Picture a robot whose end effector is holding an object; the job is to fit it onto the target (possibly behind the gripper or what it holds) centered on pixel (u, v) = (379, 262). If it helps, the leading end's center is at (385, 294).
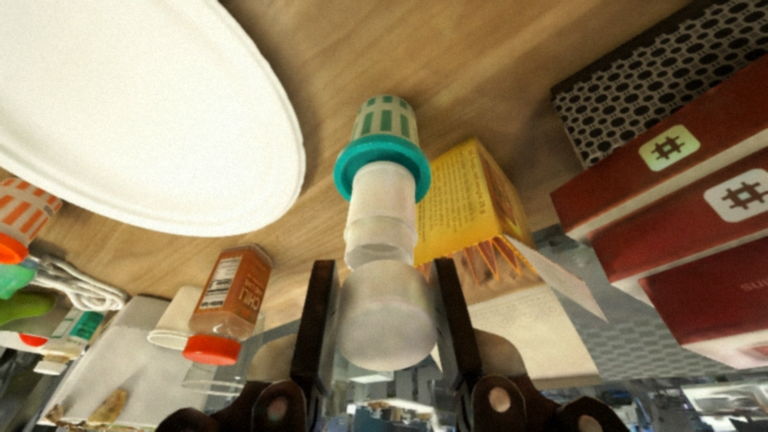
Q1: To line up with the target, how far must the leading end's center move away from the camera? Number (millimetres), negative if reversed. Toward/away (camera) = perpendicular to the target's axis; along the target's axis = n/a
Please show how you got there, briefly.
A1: Leading end at (385, 294), target at (379, 262)
Gap along the axis ≈ 17.5 mm
Pushed straight on, it lands at (386, 254)
Its miss has a component of 8.7 px nearer to the camera
Scale that way ≈ 1.26 px/mm
Offset = 8.7 / 1.26 = 6.9 mm
Final answer: 6.9
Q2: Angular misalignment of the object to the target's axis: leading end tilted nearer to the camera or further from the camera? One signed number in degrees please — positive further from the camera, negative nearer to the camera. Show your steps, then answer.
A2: If it were straight, the object would be seen about 66° from end-on
It's seen about 45° from end-on
Its tail end leans 66 - 45 = 21° nearer to the camera, so its leading end points further from the camera
Final answer: 21
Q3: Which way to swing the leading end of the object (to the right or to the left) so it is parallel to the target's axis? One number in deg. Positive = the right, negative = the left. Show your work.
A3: Leading end at (385, 294)
20 mm back along its center line: (387, 342)
If it were straight, that would be at (383, 352)
The difference has a component of 3.0 px to the right
At about 3.15 px/mm, that's 3.0 / 3.15 = 1.0 mm
Its tail end leans asin(1.0 / 20) = 3° that way, so its leading end points to the left
Final answer: 3
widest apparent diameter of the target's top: 70 px
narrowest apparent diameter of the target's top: 36 px
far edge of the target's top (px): (378, 279)
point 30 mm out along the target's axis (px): (375, 335)
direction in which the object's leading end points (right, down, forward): [-0.02, -0.50, 0.87]
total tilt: 21 deg
